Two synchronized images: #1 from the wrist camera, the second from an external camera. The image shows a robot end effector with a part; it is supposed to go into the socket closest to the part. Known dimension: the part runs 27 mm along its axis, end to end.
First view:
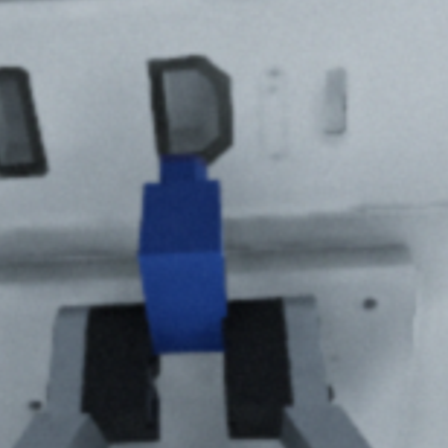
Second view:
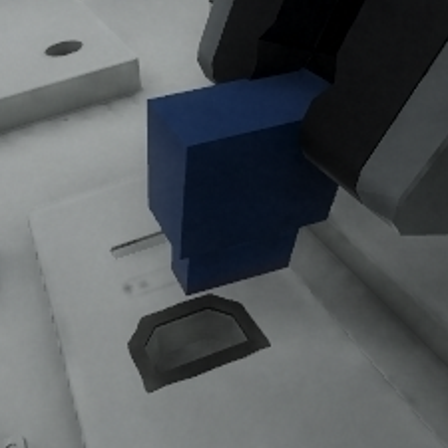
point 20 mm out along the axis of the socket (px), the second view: (187, 266)
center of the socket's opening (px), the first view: (192, 113)
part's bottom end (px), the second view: (226, 264)
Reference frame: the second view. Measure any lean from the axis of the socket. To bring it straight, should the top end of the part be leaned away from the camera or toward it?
Lean it 3 degrees toward the camera.
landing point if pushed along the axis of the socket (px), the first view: (188, 141)
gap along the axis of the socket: 18.6 mm
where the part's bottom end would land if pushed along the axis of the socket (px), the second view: (223, 329)
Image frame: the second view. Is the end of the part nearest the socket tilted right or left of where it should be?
left
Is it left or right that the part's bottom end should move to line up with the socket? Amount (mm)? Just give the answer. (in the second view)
left, 5.9 mm
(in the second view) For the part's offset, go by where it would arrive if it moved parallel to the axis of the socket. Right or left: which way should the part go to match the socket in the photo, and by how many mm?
Left, 5.9 mm
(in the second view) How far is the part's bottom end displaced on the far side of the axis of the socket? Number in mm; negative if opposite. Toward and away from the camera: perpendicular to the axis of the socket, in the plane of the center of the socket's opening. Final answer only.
1.6
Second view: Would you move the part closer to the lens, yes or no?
Yes
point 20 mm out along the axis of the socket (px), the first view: (190, 167)
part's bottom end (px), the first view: (187, 192)
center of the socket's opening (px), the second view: (192, 335)
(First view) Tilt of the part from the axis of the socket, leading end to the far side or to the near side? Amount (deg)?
near side, 6°
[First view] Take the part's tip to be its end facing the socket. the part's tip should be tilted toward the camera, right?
no
